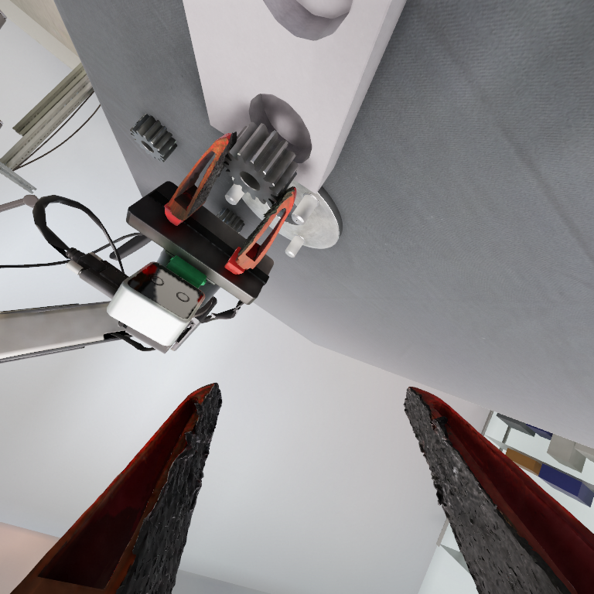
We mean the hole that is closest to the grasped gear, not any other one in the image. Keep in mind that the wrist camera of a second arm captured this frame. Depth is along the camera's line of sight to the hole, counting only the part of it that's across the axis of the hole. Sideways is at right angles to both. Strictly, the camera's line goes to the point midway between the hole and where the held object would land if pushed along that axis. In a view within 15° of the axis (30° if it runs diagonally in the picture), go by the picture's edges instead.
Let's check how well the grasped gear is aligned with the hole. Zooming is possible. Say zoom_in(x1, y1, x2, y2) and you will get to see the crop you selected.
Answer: zoom_in(190, 50, 370, 230)
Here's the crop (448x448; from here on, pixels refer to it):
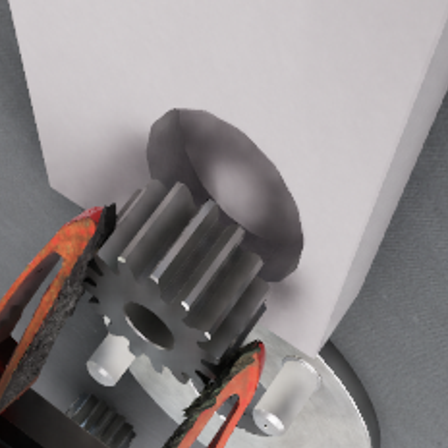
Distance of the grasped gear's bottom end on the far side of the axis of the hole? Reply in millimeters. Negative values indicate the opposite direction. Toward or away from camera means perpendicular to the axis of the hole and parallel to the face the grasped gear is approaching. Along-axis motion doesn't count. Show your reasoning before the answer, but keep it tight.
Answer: Leading end at [201, 255], hole at [224, 205]
Gap along the axis ≈ 8.2 mm
Pushed straight in, it lands at [218, 233]
Its miss has a component of 23.9 px further from the camera
Scale that way ≈ 2.38 px/mm
Offset = 23.9 / 2.38 = 10.0 mm
=> 10.0
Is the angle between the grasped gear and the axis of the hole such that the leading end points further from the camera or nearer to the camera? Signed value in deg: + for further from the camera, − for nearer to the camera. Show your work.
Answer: Leading end at [201, 255]
20 mm back along its center line: [160, 311]
If it were straight, that would be at [159, 311]
The difference has a component of 0.4 px further from the camera
At about 1.81 px/mm, that's 0.4 / 1.81 = 0.2 mm
Its back end leans asin(0.2 / 20) = 1° that way, so its leading end points nearer to the camera
=> -1
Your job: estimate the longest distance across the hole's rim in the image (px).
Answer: 204 px
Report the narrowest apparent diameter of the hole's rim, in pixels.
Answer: 115 px
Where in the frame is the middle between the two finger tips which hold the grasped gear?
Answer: [178, 283]
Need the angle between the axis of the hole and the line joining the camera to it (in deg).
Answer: 54 degrees
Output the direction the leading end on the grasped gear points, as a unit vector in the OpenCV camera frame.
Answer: [0.52, -0.83, 0.20]
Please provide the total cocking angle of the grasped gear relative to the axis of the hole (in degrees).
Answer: 1 degree
